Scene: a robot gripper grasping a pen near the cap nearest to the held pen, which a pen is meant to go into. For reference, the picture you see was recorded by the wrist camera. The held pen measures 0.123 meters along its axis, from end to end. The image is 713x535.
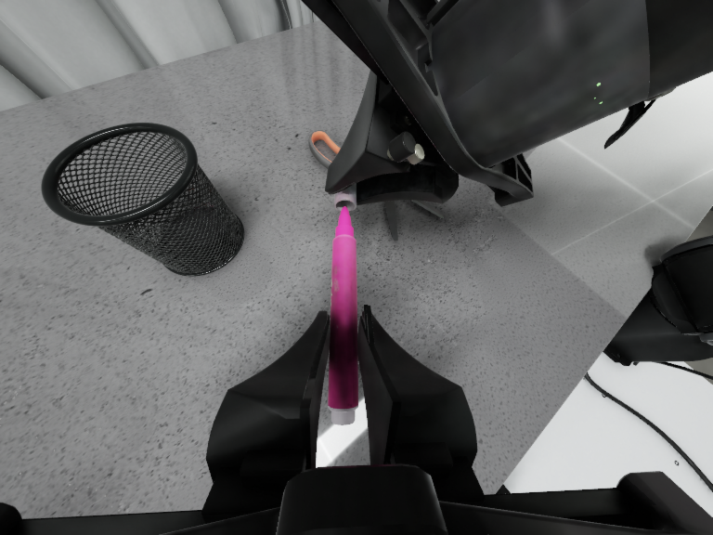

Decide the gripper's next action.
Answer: It's lined up and straight, so guide it straight in.
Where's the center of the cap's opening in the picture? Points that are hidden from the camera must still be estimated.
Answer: (345, 206)
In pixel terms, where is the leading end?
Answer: (344, 206)
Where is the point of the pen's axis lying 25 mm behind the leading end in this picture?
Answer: (344, 240)
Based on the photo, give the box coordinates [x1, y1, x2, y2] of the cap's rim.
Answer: [335, 200, 354, 211]
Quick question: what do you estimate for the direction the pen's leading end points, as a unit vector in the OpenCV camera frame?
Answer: [-0.01, -0.94, 0.35]
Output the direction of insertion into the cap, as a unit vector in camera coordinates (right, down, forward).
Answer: [-0.02, -0.94, 0.35]
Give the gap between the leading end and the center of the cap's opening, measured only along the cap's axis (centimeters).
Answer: 0.1
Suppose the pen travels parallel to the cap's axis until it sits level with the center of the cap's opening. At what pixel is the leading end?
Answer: (344, 205)
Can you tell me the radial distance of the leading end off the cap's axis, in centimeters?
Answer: 0.0
